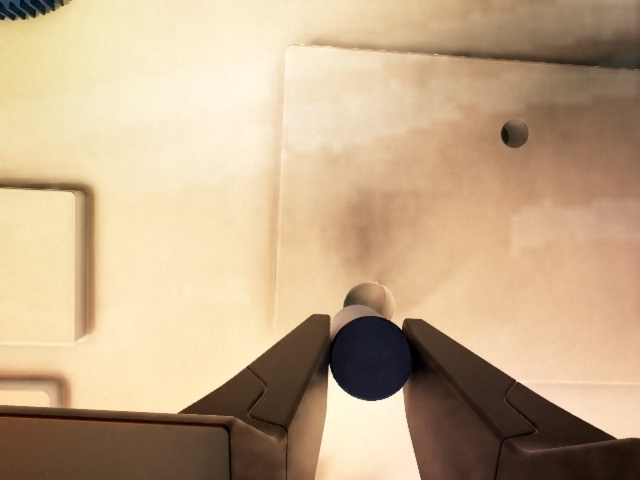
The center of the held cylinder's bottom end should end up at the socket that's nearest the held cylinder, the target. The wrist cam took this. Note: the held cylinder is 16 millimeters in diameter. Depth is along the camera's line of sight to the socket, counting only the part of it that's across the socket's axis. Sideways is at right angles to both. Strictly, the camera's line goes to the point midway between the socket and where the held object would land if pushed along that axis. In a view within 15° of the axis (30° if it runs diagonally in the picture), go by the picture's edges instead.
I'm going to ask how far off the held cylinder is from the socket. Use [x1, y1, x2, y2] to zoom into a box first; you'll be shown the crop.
[210, 220, 470, 480]
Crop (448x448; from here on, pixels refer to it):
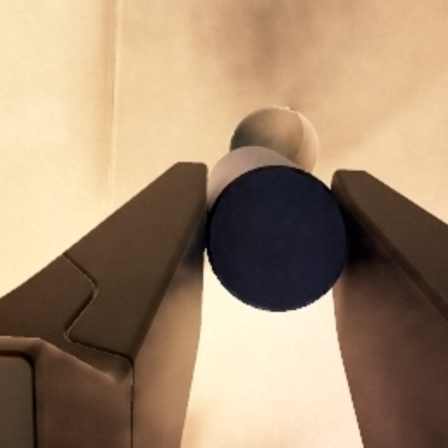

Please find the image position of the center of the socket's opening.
x=274, y=150

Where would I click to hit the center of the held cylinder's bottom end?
x=253, y=194

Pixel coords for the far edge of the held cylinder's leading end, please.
x=278, y=235

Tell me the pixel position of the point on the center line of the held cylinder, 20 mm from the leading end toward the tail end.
x=260, y=208

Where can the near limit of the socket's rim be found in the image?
x=251, y=113

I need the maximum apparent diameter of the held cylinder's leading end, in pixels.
97

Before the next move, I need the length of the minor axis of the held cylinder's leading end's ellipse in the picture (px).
95

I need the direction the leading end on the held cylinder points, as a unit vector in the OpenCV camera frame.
[0.02, 0.09, 1.00]

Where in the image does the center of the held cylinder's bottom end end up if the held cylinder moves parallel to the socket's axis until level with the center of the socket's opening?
x=238, y=165

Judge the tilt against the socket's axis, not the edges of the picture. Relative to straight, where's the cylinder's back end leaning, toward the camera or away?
It's leaning toward the camera.

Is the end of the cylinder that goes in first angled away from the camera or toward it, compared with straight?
away

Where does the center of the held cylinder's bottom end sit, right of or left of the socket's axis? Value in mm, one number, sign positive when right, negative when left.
-7
